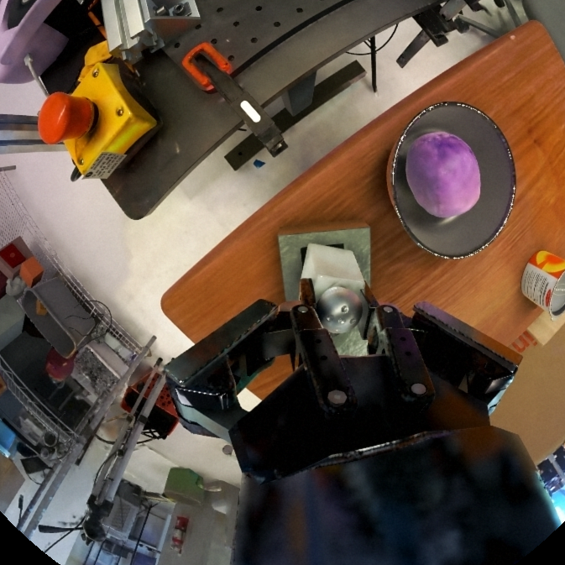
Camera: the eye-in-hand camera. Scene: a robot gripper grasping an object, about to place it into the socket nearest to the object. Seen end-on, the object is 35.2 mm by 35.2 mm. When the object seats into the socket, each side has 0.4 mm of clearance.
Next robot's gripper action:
Twist the object 16.3° counterclockwise, as seen from its rear end. Then guide it straight in.
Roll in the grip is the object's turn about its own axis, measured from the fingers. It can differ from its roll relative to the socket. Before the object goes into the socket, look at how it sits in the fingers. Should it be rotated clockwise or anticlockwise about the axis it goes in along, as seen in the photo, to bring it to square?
It should be rotated anticlockwise.
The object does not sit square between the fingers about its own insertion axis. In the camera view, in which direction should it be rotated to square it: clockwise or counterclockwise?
Counterclockwise
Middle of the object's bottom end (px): (326, 267)
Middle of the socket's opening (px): (325, 267)
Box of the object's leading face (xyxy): [299, 242, 353, 291]
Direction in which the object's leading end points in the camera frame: [0.03, -0.28, 0.96]
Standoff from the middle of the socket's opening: 0.0007 m
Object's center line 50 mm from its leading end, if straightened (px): (334, 298)
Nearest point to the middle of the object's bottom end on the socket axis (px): (325, 267)
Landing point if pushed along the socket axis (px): (325, 267)
